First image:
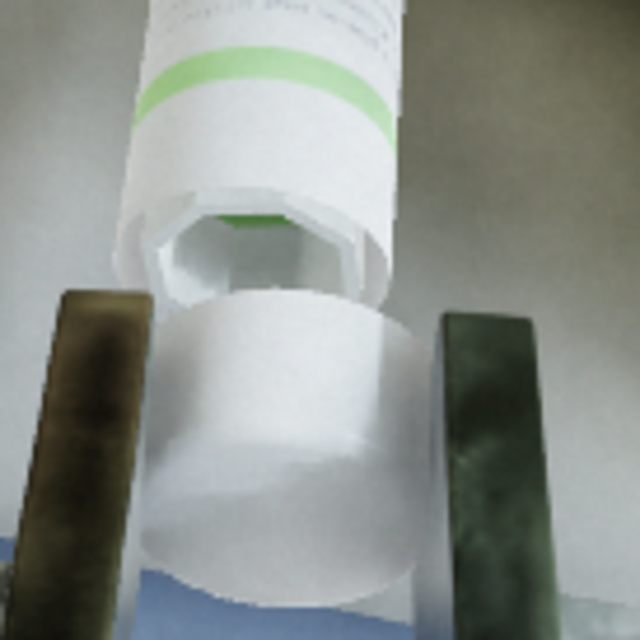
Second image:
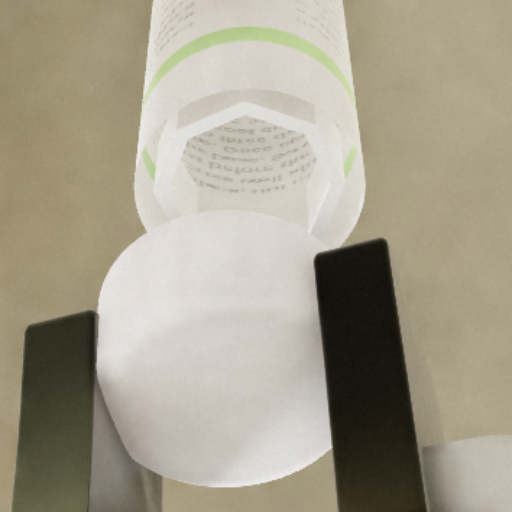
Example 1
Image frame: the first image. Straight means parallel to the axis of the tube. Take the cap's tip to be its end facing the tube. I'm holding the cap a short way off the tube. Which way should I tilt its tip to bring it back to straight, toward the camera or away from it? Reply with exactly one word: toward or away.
toward
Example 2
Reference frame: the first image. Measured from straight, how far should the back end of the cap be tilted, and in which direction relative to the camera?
5°, away from the camera
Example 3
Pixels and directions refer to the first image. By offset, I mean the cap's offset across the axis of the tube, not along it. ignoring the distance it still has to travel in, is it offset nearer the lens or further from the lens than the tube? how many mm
nearer the lens, 4.6 mm
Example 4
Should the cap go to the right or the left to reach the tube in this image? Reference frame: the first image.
The left
